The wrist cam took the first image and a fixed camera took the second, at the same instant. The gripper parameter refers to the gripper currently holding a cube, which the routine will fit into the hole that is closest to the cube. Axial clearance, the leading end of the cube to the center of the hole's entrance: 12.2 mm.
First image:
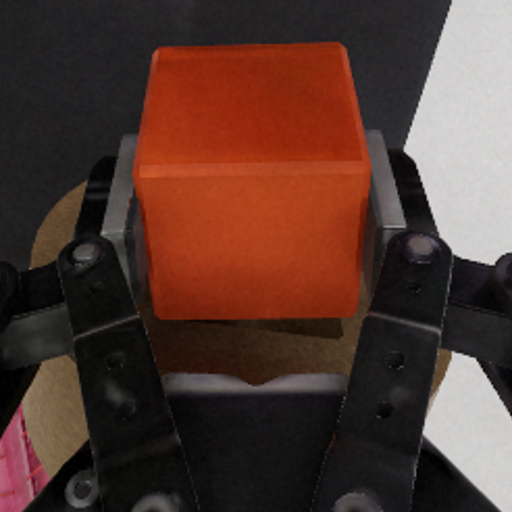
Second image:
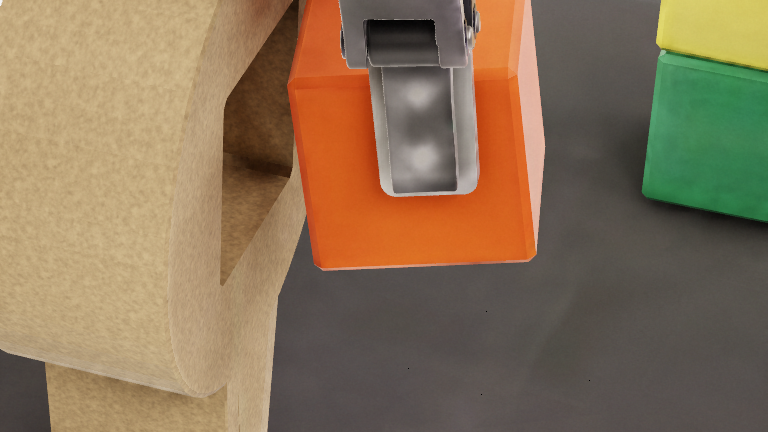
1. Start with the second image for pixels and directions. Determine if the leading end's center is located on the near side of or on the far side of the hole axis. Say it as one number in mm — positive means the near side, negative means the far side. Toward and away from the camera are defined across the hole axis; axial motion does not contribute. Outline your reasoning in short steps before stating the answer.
The second image: leading end at (312, 122), hole at (259, 140)
The first image: leading end at (253, 247), hole at (245, 264)
Let g be the gap along the axis, d the offset away from the second image's camera, and s the offset downward in the second image
s ≈ -6.4 mm
In the second image it looks 10.7 mm out along the axis: 0.96 g + 0.26 d = 10.7
In the first image it looks 1.0 mm across the axis (right is positive): -0.91 d + 0.41 s = 1.0
Solving: g = 12.2 mm, d = -4.0 mm
Answer: 4.0

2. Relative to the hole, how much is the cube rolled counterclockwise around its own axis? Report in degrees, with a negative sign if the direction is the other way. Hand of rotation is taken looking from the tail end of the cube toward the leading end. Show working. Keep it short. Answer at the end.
Across its leading end, its midline runs from (298, 27) to (325, 214)
Matched to the hole, that would run from (297, 28) to (325, 213)
So it's rolled about 1° clockwise
Answer: -1

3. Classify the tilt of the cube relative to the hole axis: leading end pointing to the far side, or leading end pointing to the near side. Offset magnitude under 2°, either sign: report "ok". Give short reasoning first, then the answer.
If it were straight, the cube would be seen about 76° from end-on
It's seen about 81° from end-on
Its tail end leans 81 - 76 = 5° to the far side, so its leading end points to the near side
Answer: Near side

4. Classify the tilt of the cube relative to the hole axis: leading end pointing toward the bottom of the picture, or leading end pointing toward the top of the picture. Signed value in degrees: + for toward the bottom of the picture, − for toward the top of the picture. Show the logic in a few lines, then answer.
Leading end at (312, 122)
30 mm back along its center line: (444, 115)
If it were straight, that would be at (439, 150)
The difference has a component of 34.8 px toward the top of the picture
At about 4.47 px/mm, that's 34.8 / 4.47 = 7.8 mm
Its tail end leans asin(7.8 / 30) = 15° that way, so its leading end points toward the bottom of the picture
Answer: 15

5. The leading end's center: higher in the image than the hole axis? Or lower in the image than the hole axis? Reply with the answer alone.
Higher

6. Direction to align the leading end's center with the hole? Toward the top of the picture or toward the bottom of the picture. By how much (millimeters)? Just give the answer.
6.4 mm down
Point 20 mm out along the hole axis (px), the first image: (259, 207)
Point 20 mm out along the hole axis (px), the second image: (343, 158)
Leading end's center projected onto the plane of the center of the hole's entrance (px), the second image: (261, 111)
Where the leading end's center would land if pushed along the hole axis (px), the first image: (245, 281)

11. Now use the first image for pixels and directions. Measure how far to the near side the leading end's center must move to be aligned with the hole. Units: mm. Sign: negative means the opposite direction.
-7.4
